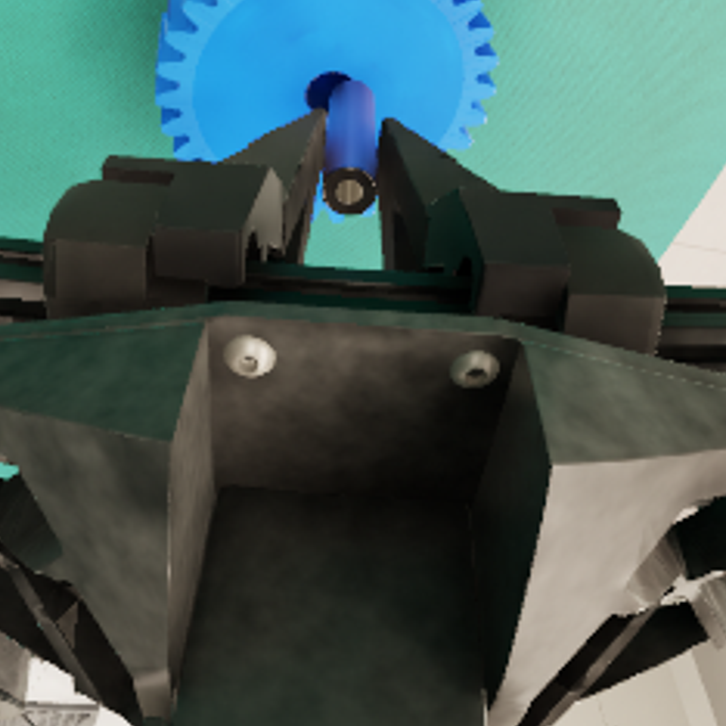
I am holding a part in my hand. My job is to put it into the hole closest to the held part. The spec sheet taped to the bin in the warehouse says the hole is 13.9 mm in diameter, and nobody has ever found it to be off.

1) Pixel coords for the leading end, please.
(352, 100)
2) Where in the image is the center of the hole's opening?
(331, 94)
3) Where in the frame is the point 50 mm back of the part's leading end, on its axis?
(349, 184)
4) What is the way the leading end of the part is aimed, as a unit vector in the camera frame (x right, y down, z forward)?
[0.05, -0.45, 0.89]
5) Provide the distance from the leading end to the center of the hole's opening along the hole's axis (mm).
3.0 mm
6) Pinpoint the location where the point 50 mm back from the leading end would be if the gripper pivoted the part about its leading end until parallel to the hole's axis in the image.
(388, 220)
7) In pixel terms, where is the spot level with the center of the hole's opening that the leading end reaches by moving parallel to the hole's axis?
(350, 94)
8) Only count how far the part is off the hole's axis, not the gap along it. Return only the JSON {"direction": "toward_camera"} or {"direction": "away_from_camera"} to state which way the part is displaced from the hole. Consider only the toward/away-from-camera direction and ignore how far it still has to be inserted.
{"direction": "away_from_camera"}
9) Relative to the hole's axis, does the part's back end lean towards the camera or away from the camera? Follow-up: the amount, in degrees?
Towards, 14°
